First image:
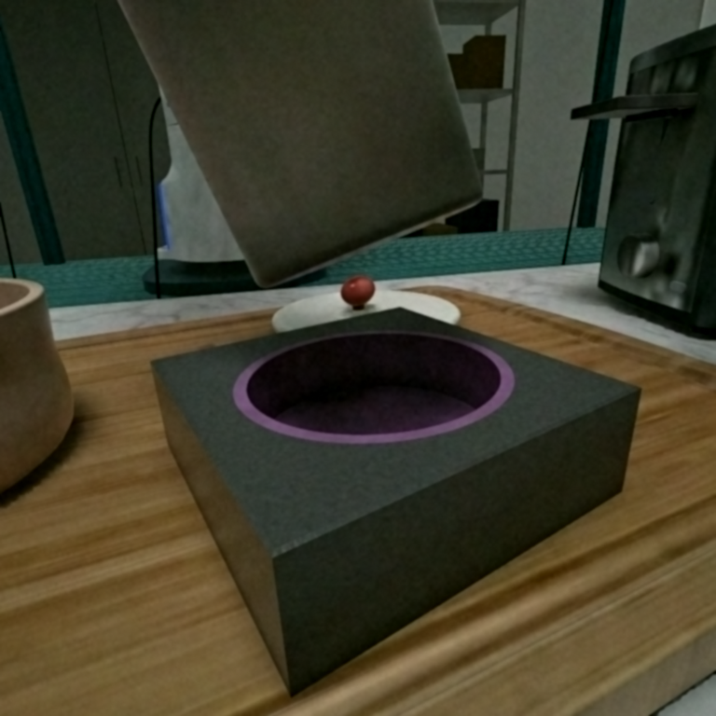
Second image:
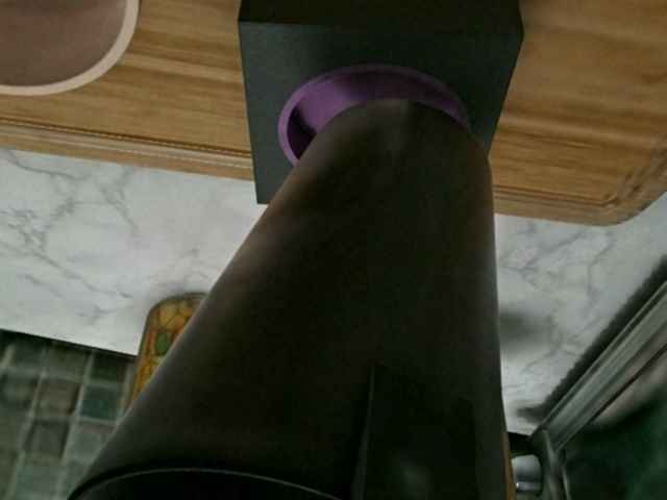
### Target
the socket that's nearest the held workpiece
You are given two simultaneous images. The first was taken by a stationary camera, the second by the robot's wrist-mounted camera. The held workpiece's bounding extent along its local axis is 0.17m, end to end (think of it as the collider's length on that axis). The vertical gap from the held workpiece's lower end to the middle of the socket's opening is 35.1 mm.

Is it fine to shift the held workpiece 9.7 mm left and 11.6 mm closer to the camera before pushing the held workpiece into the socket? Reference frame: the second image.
No. That move goes the wrong way. Tilt the held workpiece's back end 9 degrees right and 19 degrees farther from the camera, pivoting on its leading end. Shift the held workpiece 9.7 mm left and 11.6 mm farther from the camera. Then slide it straight in.
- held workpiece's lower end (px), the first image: (371, 246)
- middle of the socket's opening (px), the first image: (373, 372)
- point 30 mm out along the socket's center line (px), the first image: (370, 273)
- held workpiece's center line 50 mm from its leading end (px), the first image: (308, 79)
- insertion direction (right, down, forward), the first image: [0.04, 0.93, 0.36]
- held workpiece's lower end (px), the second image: (397, 179)
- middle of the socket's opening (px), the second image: (373, 136)
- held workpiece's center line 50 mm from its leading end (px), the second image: (375, 253)
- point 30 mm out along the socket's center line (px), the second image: (373, 189)
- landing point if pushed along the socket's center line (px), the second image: (396, 116)
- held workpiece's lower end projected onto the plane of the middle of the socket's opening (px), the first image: (374, 354)
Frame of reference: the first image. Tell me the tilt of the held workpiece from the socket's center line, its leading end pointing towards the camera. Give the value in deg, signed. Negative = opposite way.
9
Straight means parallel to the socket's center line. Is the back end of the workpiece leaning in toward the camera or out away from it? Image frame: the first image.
away
